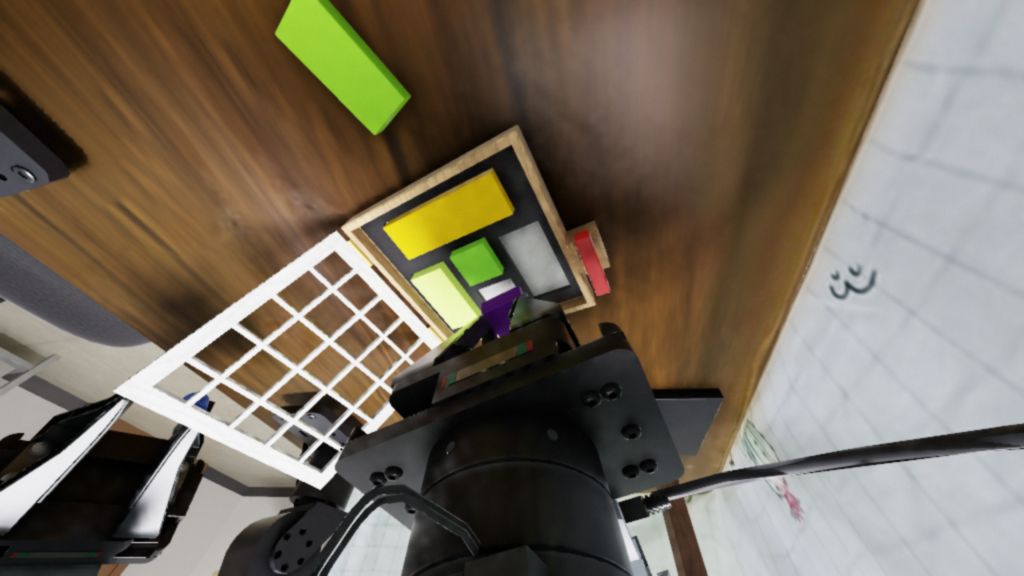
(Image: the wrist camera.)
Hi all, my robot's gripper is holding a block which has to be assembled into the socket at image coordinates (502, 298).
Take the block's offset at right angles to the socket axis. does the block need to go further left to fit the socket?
yes
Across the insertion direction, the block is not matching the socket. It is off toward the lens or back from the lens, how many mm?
Toward the lens, 19.9 mm.
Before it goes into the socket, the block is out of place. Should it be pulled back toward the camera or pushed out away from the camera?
Pushed out
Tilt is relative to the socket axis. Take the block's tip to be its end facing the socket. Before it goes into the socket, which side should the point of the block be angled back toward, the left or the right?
It should be angled back toward the right.
